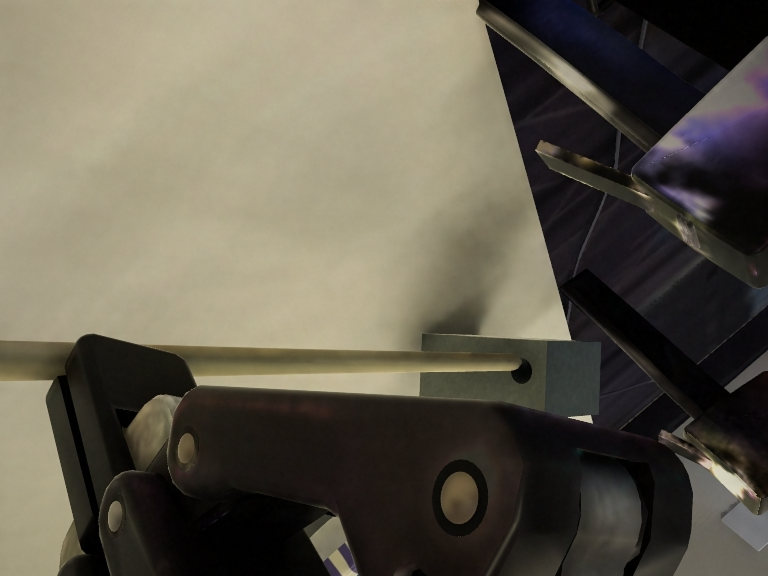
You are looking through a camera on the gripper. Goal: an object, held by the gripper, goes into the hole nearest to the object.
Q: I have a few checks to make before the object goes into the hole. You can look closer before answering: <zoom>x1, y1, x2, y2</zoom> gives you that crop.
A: <zoom>470, 320, 570, 420</zoom>
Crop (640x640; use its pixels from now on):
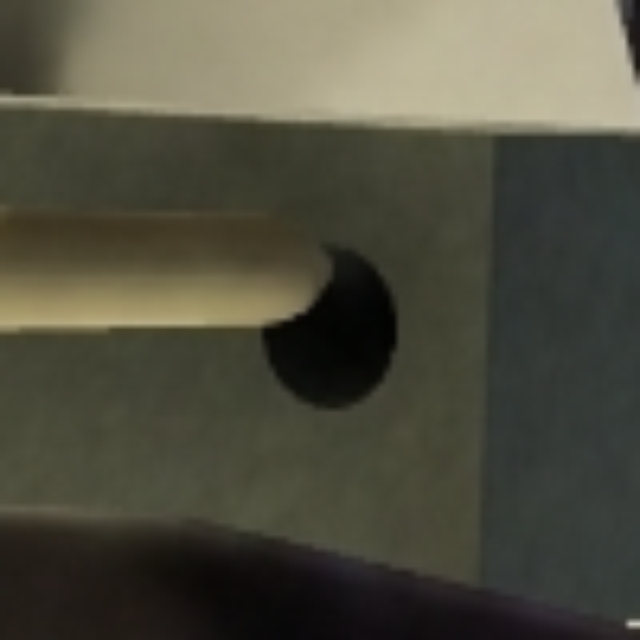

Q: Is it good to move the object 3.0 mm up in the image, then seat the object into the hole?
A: Not yet. That move goes the wrong way. Tilt the object's rear end 8° away from the camera, pivoting on its leading end. Move the object 3.0 mm down in the image. Then guide it straight in.
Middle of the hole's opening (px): [328, 327]
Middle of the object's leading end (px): [315, 269]
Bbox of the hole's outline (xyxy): [261, 244, 397, 409]
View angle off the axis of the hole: 36°
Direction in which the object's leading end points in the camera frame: [0.59, 0.07, 0.80]

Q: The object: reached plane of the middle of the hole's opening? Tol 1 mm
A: Yes
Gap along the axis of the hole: 0.7 mm
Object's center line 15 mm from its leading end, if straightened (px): [137, 269]
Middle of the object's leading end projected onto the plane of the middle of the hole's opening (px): [323, 269]
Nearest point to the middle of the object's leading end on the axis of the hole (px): [321, 327]
